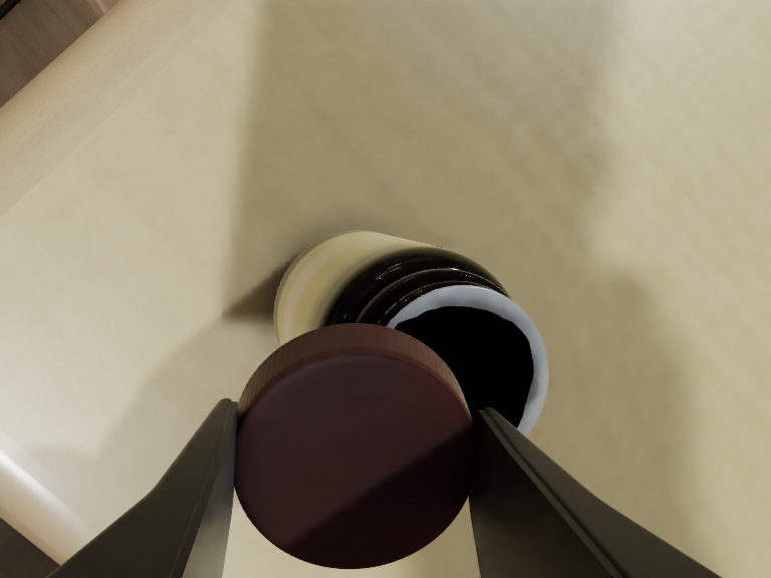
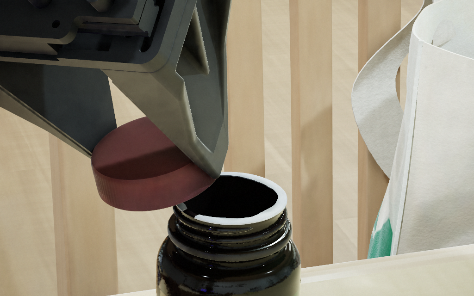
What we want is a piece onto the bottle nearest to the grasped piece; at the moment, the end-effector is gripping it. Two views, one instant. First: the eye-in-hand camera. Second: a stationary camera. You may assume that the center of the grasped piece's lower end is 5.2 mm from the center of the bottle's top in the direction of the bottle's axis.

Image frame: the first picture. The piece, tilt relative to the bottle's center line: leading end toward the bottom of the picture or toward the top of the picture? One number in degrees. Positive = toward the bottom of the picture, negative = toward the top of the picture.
-10
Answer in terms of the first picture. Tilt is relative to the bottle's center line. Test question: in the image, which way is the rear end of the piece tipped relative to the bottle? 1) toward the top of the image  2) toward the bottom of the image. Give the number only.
2
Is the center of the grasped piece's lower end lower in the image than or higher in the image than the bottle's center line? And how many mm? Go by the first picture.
Lower, 6.4 mm
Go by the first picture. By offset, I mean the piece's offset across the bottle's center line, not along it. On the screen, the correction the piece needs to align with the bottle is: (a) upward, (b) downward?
(a) upward
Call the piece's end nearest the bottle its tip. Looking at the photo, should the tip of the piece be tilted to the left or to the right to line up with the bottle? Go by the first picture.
To the left.
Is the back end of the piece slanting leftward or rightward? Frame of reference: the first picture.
It slants leftward.
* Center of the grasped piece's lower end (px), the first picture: (352,432)
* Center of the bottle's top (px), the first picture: (460,381)
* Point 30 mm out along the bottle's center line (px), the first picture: (530,427)
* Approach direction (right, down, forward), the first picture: [-0.26, -0.12, 0.96]
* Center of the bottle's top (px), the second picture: (230,196)
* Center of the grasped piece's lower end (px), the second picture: (160,175)
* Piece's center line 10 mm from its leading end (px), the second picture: (152,148)
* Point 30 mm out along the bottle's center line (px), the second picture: (232,110)
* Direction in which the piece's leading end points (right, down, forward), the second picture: [0.20, 0.84, 0.50]
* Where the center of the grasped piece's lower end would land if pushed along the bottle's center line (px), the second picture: (159,189)
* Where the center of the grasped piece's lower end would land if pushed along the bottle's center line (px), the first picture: (345,424)
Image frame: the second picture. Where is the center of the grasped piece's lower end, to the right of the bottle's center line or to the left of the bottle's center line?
Left
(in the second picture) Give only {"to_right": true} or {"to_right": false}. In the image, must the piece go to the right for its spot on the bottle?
{"to_right": true}
